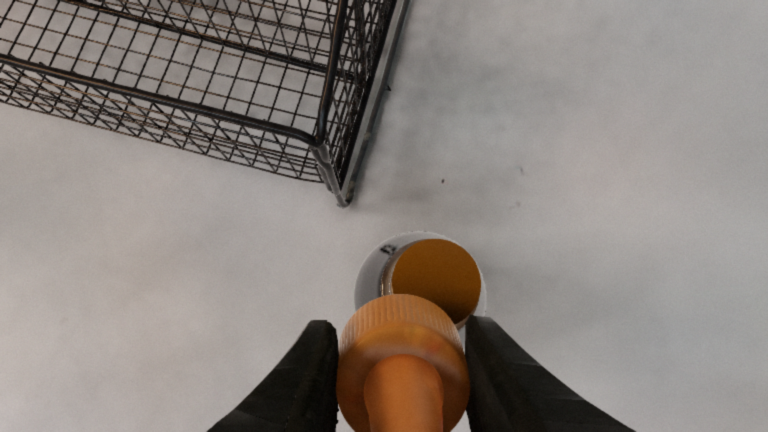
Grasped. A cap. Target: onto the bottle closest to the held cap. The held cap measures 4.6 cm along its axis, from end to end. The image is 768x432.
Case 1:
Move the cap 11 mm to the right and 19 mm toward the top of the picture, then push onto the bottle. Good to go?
Not yet. Tilt the cap's tail end 20.7° toward the top of the picture, pivoting on its leading end. Then make that move, and push it straight on.
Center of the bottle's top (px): x=436, y=282
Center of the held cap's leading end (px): x=399, y=352
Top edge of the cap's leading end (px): x=400, y=292
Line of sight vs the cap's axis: 23.6°
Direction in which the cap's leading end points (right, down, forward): [-0.01, -0.14, 0.99]
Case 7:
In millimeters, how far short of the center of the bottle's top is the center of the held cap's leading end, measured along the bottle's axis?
Can't tell exactly from nearly end-on: about 2 to 17 mm. A side view would settle it.
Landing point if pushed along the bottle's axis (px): x=398, y=350
